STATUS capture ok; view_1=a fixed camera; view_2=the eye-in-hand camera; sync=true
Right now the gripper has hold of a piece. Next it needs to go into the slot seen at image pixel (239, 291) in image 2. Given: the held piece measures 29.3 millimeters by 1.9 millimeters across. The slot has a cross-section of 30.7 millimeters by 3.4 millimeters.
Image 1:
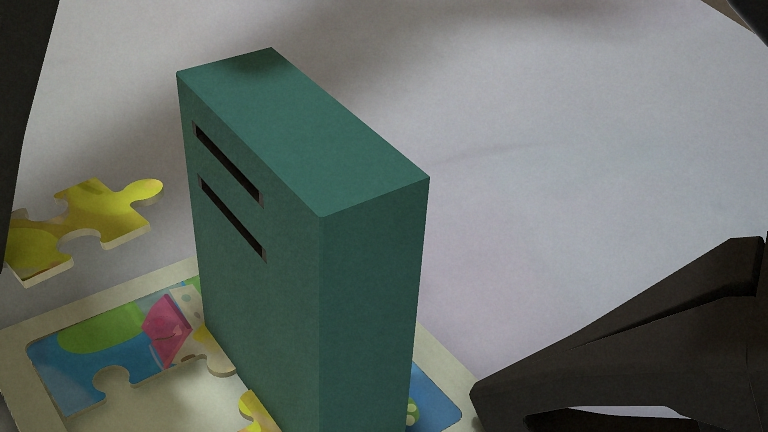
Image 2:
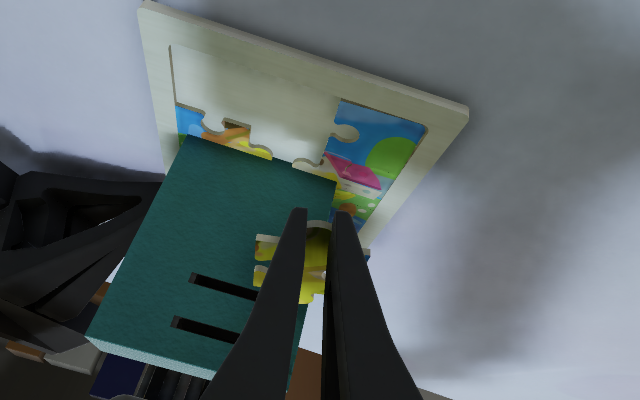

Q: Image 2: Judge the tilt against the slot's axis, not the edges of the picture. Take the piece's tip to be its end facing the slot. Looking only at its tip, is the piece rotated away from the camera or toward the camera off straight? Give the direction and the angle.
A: Toward the camera, 2°
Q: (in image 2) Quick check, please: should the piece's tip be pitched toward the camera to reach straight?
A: No
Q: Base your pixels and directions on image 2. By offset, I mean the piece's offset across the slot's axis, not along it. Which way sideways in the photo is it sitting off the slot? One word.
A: right
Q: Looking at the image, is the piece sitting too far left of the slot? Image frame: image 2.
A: No
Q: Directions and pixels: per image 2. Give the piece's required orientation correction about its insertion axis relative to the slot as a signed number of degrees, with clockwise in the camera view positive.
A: 8°
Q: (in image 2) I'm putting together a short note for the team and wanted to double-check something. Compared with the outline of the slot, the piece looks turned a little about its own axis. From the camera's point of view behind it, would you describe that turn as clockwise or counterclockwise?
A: Counterclockwise
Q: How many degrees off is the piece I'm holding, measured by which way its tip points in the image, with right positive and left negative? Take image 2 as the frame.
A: 6°
